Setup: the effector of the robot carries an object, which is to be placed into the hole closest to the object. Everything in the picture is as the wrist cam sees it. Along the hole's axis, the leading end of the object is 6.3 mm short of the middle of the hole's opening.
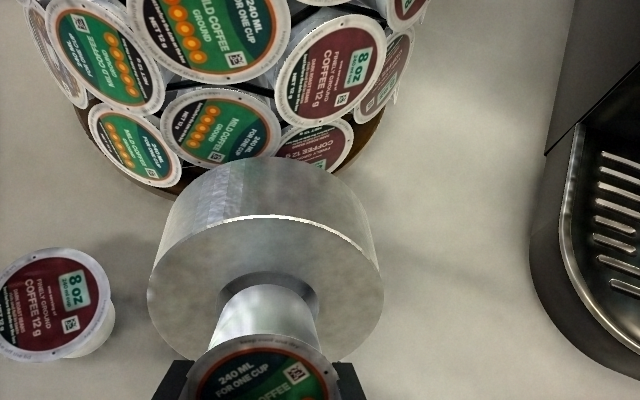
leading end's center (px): [266, 322]
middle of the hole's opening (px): [267, 308]
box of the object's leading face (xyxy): [221, 282, 311, 359]
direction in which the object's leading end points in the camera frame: [-0.07, -0.34, 0.94]
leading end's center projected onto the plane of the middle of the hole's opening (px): [267, 310]

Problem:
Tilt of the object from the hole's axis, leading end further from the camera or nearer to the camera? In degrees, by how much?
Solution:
further, 16.0 degrees

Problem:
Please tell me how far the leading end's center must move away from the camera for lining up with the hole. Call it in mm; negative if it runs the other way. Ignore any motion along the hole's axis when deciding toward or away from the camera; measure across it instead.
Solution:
-0.8
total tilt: 16.0 degrees
